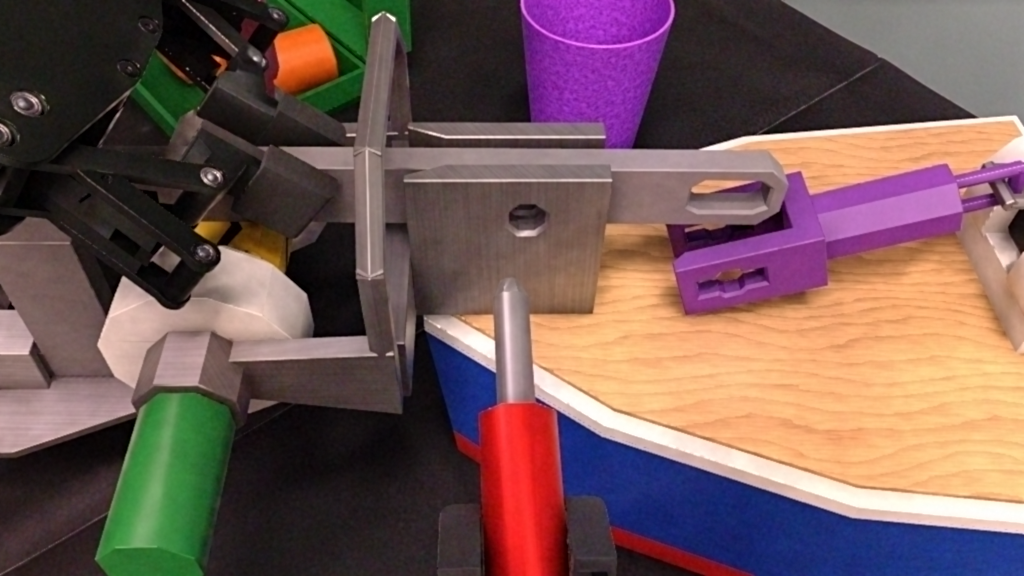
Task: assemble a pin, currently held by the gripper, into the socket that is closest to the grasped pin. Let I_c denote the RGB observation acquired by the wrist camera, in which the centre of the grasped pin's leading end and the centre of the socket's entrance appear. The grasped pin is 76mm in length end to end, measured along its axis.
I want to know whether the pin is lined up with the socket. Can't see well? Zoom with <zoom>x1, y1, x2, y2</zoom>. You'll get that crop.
<zoom>330, 100, 650, 420</zoom>
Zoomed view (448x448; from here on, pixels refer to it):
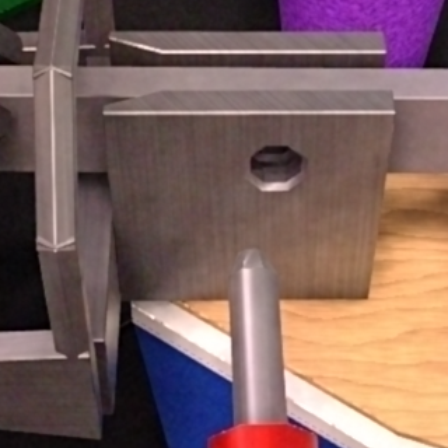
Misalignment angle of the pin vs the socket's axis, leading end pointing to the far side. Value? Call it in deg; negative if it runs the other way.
-10.0
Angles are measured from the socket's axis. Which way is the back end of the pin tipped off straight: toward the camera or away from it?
The back end is tipped away from the camera.
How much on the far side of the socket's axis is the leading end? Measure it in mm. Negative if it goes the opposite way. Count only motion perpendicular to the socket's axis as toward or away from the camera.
-3.1
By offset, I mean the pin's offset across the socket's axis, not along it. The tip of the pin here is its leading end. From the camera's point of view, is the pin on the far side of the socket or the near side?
The near side
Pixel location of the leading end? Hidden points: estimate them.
(251, 254)
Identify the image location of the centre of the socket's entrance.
(276, 168)
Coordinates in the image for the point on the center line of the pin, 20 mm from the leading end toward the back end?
(257, 363)
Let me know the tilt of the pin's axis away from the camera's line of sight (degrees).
59.1
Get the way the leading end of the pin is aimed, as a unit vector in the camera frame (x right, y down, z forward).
[-0.05, -0.86, 0.51]
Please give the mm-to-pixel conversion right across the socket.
5.6
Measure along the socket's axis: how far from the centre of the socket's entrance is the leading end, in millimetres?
22.7 mm
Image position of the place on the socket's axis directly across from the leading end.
(280, 265)
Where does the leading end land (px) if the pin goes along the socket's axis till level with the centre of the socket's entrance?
(248, 156)
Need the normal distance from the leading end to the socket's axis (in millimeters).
5.7
